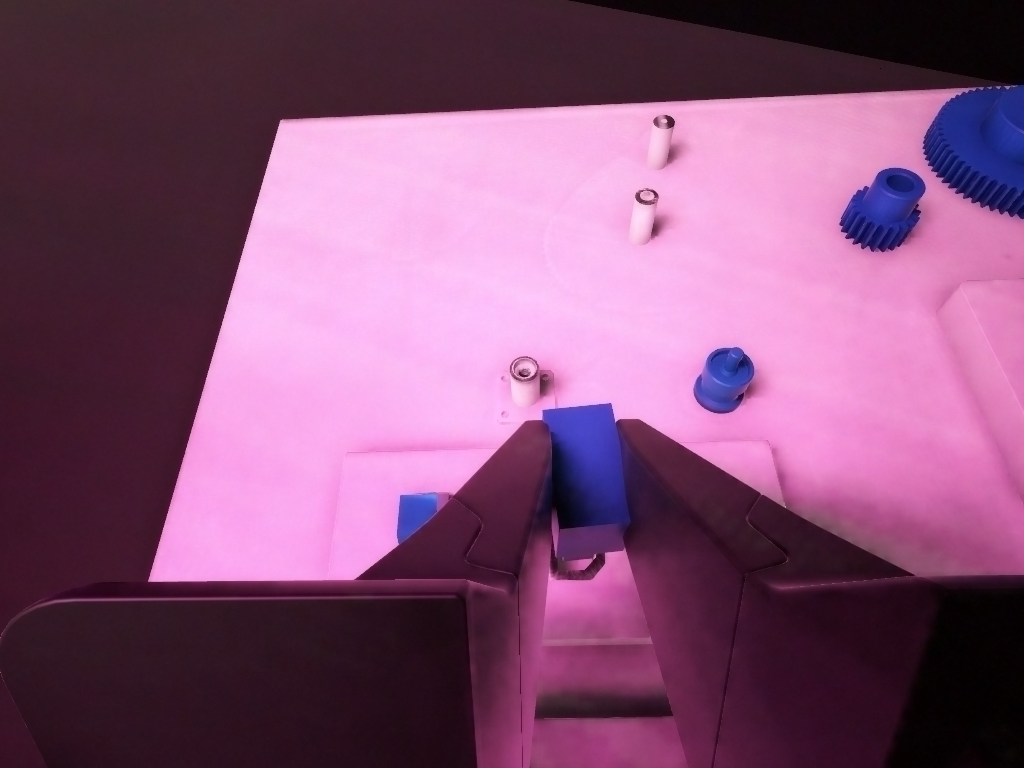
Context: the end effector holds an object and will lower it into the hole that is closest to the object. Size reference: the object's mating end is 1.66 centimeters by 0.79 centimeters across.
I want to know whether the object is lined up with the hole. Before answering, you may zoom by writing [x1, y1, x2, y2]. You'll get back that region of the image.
[420, 430, 720, 730]
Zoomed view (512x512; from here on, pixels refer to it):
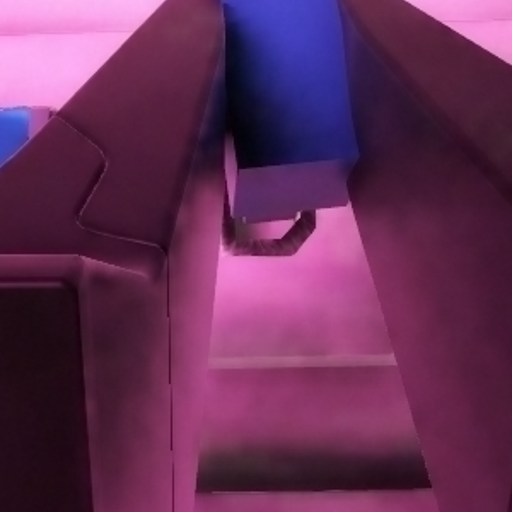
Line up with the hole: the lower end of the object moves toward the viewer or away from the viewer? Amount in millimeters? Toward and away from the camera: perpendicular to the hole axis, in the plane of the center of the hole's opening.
away, 7.6 mm
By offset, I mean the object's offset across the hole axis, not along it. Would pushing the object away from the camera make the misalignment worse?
No
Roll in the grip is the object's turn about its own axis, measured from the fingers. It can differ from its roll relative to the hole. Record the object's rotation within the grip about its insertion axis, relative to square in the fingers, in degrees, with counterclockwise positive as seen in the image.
+6°
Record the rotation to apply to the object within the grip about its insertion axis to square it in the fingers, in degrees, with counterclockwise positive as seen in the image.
-6°
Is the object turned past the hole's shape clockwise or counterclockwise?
counterclockwise
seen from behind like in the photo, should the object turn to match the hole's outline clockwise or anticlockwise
clockwise
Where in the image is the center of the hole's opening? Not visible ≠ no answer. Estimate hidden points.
x=265, y=177
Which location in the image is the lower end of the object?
x=267, y=149
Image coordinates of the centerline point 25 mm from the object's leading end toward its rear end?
x=283, y=62
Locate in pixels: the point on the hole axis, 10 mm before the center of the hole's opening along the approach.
x=268, y=155
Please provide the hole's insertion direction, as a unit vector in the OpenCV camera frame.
[0.04, 0.52, 0.85]
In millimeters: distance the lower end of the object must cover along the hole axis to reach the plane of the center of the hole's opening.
33.8 mm
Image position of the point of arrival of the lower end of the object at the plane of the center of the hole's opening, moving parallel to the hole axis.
x=256, y=227
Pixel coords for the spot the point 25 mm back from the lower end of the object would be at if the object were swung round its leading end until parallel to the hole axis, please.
x=279, y=63
